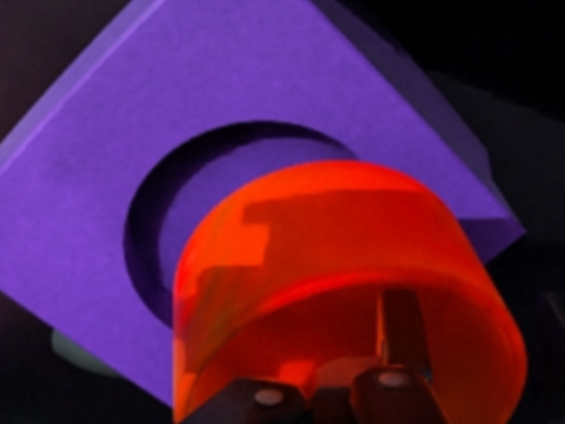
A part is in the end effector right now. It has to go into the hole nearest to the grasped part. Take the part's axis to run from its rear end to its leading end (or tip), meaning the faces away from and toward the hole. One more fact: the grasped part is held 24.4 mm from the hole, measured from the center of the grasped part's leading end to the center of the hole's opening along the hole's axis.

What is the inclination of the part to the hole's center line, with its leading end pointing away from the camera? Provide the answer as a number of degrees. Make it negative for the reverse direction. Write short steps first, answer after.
Leading end at (320, 279)
20 mm back along its center line: (340, 352)
If it were straight, that would be at (336, 343)
The difference has a component of 10.7 px further from the camera
At about 4.4 px/mm, that's 10.7 / 4.4 = 2.4 mm
Its rear end leans asin(2.4 / 20) = 7° that way, so its leading end points nearer to the camera
Answer: -7

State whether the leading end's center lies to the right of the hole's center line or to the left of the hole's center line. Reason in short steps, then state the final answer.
Leading end at (320, 279), hole at (258, 246)
Gap along the axis ≈ 24.4 mm
Pushed straight in, it lands at (306, 217)
Its miss has a component of 51.9 px to the right
Scale that way ≈ 4.56 px/mm
Offset = 51.9 / 4.56 = 11.4 mm
Answer: right

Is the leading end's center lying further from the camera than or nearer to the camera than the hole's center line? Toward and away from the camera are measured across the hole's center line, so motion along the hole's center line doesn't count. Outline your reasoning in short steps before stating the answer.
Leading end at (320, 279), hole at (258, 246)
Gap along the axis ≈ 24.4 mm
Pushed straight in, it lands at (306, 217)
Its miss has a component of 19.9 px nearer to the camera
Scale that way ≈ 3.91 px/mm
Offset = 19.9 / 3.91 = 5.1 mm
Answer: nearer
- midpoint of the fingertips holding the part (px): (471, 331)
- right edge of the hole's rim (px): (391, 221)
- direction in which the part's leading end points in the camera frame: [-0.23, -0.65, 0.73]
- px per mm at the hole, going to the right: 4.5
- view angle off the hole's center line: 32°
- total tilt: 7°
